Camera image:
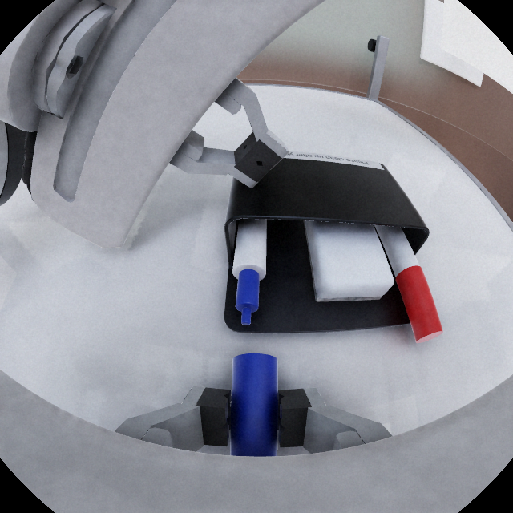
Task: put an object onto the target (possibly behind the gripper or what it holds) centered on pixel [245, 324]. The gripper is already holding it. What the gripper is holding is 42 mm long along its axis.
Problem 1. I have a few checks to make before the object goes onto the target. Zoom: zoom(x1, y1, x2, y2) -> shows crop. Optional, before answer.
zoom(200, 280, 360, 440)
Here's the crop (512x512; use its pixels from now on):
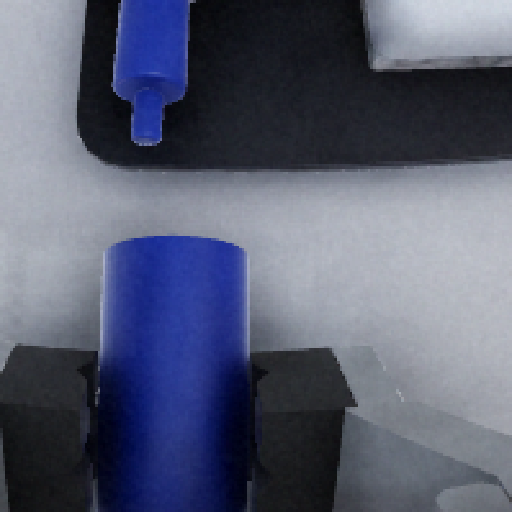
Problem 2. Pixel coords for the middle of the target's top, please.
(145, 142)
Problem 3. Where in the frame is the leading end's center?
(175, 259)
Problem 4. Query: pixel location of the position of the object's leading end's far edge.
(173, 280)
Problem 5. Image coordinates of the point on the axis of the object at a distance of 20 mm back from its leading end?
(173, 406)
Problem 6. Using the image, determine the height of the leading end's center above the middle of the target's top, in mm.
17.6 mm
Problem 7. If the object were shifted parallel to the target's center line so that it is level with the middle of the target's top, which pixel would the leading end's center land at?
(178, 138)
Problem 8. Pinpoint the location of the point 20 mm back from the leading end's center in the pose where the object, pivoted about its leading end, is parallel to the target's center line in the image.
(172, 407)
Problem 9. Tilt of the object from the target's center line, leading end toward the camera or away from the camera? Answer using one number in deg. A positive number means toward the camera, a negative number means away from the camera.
-7
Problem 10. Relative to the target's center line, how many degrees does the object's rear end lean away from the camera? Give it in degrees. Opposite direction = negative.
-7
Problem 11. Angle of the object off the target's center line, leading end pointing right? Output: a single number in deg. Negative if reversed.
0
